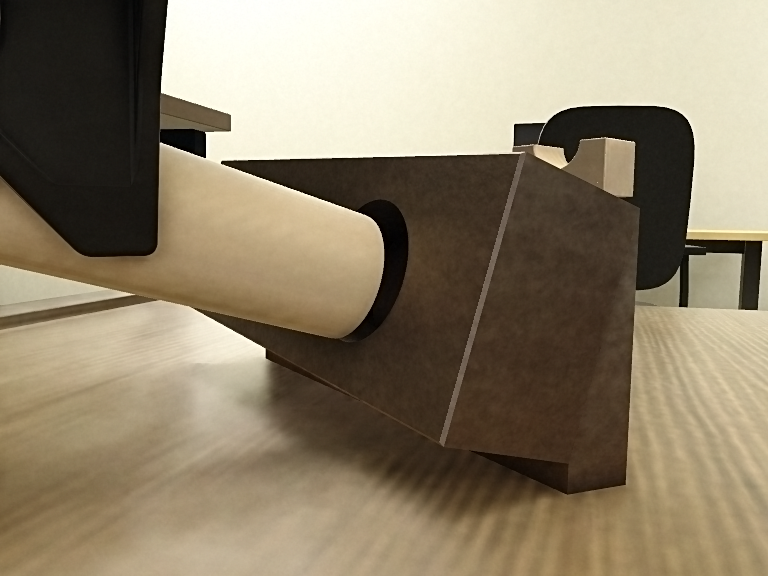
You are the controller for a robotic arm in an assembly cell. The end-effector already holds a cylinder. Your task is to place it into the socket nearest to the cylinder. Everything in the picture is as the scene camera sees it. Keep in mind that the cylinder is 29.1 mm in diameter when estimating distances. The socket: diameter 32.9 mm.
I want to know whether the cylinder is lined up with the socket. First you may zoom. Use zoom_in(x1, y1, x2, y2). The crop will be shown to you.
zoom_in(160, 150, 500, 490)
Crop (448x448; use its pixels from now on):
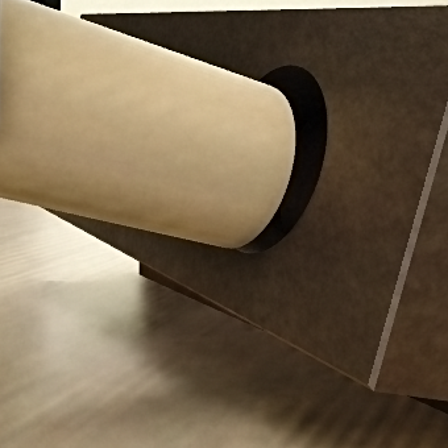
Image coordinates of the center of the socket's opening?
(266, 158)
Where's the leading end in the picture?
(245, 166)
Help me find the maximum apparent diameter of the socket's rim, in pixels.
194
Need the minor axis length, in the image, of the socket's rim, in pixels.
102
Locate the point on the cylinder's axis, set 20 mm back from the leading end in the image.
(143, 136)
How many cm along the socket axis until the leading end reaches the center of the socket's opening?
0.09 cm
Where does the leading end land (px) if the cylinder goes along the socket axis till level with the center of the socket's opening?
(249, 167)
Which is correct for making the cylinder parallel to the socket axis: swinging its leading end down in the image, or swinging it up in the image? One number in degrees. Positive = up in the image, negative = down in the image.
0
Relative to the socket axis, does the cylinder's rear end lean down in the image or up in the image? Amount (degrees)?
0°
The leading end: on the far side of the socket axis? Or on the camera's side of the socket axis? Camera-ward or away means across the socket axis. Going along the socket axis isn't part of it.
Far side
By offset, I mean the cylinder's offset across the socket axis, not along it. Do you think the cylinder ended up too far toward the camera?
No
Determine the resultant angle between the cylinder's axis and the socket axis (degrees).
0
